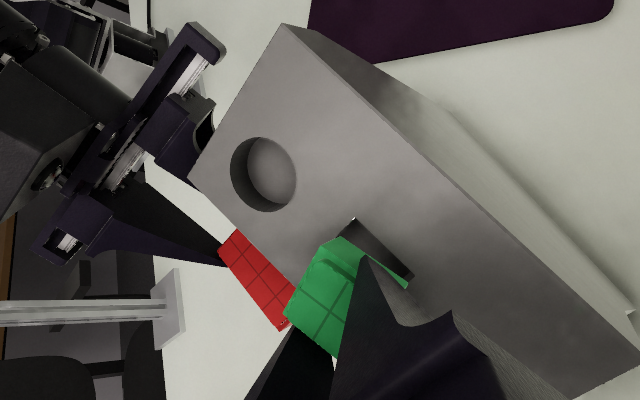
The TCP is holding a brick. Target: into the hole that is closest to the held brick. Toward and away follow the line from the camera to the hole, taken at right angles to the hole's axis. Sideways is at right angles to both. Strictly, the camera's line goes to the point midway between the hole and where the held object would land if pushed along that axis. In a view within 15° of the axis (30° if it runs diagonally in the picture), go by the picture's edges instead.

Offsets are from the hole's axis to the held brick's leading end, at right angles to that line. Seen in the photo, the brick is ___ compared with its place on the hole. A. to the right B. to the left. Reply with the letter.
A
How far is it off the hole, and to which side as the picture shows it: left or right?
3 mm to the right
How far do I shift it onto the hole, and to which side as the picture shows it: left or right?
3 mm to the left
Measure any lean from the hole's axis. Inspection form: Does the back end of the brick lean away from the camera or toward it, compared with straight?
The back end leans 8° toward the camera.
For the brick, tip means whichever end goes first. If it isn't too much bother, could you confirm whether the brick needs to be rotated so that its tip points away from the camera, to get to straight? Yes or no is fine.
No
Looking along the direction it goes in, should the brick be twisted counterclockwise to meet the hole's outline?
No.
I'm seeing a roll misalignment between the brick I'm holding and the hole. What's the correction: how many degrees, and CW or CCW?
14° CW
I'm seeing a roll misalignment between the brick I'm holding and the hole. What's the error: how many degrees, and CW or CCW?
14° CCW
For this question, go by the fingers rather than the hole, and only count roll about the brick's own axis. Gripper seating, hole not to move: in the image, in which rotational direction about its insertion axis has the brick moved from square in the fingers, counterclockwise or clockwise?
Counterclockwise
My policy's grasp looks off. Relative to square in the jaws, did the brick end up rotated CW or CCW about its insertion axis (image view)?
CCW
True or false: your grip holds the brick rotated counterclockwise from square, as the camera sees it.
True
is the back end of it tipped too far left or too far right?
left
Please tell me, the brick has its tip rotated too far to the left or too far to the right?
Too far to the right.
